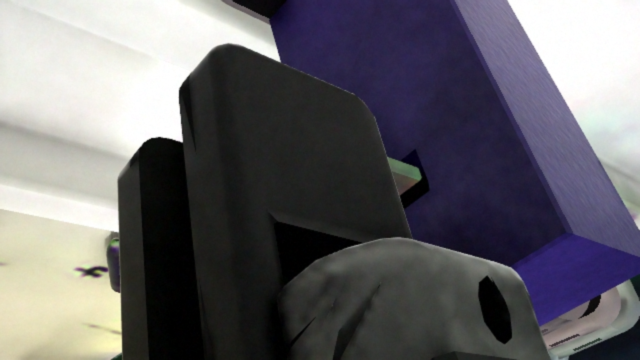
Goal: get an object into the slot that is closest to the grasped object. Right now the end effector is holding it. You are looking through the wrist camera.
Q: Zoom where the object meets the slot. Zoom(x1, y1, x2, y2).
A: zoom(210, 30, 500, 320)
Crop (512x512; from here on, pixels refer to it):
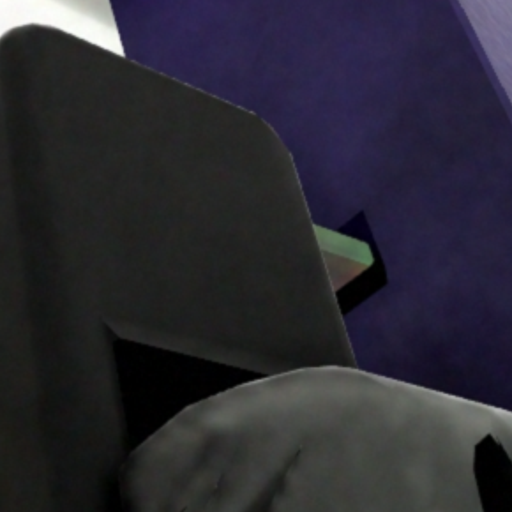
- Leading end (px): (324, 289)
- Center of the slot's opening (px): (310, 295)
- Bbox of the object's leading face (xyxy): [277, 243, 375, 333]
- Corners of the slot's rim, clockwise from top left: (239, 307), (362, 209), (390, 281), (260, 377)
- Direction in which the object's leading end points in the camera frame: [0.74, 0.22, 0.63]
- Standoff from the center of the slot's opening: 5.0 mm
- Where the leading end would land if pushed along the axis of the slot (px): (366, 302)
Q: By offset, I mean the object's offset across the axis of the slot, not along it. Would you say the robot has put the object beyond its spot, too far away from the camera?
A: No
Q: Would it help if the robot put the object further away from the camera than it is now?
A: Yes
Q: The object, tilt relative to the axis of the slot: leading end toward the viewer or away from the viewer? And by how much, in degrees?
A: Toward, 0.7°
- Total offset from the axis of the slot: 6.2 mm
